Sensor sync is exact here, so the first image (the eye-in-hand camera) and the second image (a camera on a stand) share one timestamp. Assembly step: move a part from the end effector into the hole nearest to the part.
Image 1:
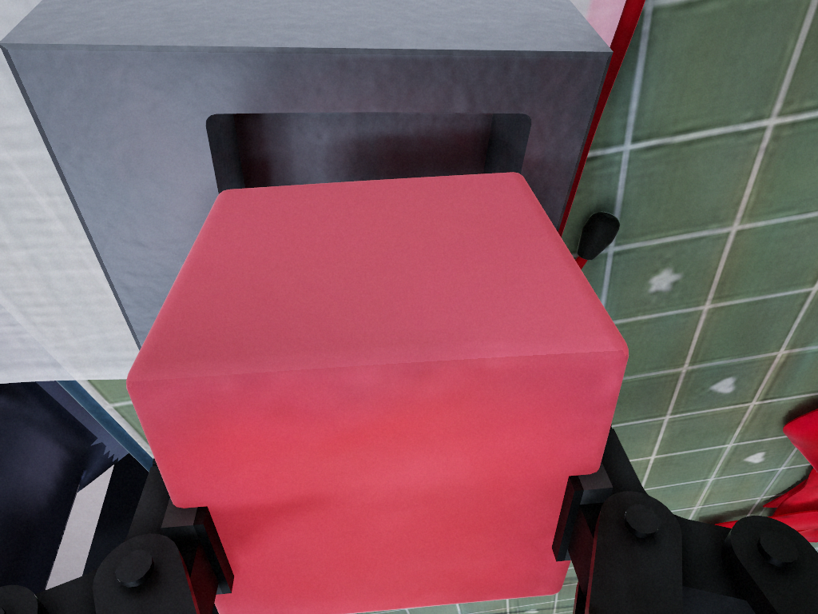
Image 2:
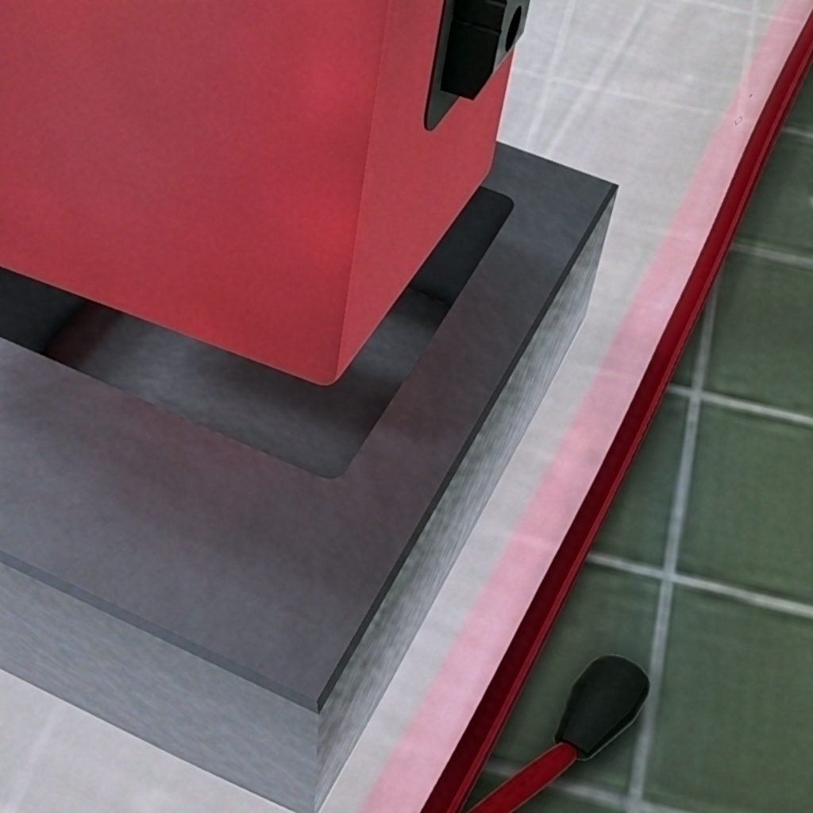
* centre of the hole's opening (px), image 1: [370, 239]
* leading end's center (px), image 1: [376, 298]
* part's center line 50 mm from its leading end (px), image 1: [387, 443]
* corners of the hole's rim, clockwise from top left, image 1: [198, 111], [534, 112], [486, 325], [249, 334]
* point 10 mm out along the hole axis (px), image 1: [372, 263]
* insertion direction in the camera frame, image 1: [-0.10, -0.72, 0.69]
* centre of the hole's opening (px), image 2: [242, 250]
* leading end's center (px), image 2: [224, 205]
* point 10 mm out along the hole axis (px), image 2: [241, 210]
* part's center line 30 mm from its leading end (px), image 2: [232, 43]
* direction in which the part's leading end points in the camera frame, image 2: [-0.13, 0.74, 0.66]
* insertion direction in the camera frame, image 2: [-0.07, 0.62, 0.78]
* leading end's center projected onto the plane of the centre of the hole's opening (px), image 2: [227, 275]
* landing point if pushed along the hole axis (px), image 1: [373, 257]
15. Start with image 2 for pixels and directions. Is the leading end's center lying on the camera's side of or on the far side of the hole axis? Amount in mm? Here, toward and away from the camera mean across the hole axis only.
camera's side, 6.1 mm
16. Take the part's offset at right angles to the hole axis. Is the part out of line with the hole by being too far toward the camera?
Yes
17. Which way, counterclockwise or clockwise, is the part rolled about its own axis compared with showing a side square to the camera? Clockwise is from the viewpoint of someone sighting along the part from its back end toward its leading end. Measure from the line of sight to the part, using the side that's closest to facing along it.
clockwise
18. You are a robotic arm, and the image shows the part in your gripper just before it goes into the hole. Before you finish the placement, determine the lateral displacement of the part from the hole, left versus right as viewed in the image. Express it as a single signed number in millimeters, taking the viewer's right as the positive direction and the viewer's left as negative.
-2.9 mm
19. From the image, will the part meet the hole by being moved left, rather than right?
No
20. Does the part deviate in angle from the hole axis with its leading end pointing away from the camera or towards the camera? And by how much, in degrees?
towards, 8.9 degrees
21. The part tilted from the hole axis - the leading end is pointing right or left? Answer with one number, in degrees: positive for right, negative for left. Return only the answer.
-4.6
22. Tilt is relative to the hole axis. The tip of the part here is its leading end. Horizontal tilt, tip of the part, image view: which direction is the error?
Left
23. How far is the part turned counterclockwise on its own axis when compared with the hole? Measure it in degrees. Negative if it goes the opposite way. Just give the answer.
+2.6
